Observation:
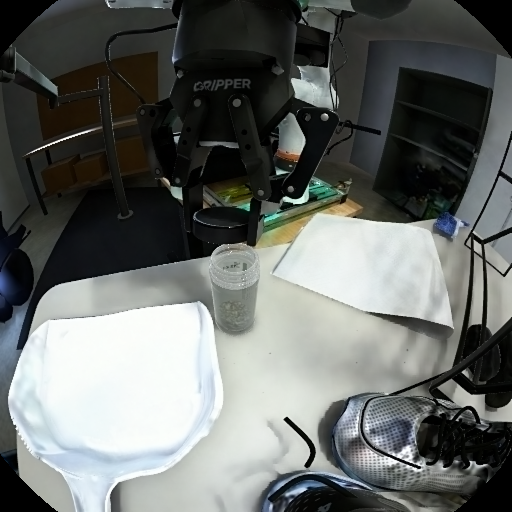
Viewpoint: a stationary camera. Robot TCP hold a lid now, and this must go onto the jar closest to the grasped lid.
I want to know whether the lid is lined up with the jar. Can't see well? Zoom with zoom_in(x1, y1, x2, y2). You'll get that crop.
zoom_in(170, 190, 290, 310)
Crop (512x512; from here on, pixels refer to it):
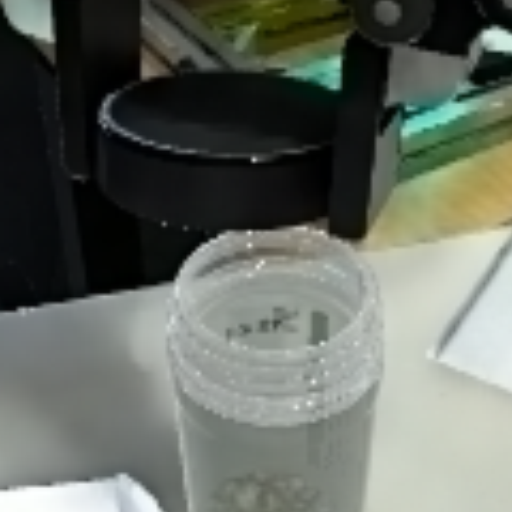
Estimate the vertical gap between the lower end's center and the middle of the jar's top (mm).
28.2
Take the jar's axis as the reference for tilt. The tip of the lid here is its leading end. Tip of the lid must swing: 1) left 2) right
2
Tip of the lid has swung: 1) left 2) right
1
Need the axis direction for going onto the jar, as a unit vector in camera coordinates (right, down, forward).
[-0.06, 0.76, 0.65]
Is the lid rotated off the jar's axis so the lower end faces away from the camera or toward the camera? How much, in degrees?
11° toward
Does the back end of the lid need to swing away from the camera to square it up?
No
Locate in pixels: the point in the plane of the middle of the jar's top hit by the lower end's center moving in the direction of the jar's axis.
[233, 285]
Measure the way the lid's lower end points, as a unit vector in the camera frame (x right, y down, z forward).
[-0.09, 0.87, 0.49]
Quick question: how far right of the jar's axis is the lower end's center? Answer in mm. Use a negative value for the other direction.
-8.9
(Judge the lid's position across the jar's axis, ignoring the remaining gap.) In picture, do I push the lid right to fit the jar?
Yes
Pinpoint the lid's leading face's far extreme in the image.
[230, 126]
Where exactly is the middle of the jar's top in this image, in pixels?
[276, 285]
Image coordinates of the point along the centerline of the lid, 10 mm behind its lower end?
[231, 123]
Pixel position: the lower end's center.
[229, 173]
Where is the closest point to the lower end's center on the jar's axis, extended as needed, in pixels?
[276, 172]
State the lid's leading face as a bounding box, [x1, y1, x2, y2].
[98, 126, 360, 233]
